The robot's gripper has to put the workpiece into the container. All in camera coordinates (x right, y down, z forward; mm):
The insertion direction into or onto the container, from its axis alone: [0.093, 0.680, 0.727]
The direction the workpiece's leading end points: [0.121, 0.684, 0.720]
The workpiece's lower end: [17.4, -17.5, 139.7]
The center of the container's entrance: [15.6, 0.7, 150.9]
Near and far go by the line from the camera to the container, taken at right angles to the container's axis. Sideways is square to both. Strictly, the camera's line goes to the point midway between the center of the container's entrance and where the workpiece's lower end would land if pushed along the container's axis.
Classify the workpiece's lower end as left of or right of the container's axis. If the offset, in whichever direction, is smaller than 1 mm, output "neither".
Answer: Right
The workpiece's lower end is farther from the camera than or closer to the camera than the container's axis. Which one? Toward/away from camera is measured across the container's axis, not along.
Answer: Farther
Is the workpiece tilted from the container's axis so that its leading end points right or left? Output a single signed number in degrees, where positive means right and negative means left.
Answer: 2
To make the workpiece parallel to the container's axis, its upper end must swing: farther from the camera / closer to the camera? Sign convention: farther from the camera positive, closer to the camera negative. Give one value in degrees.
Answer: 0
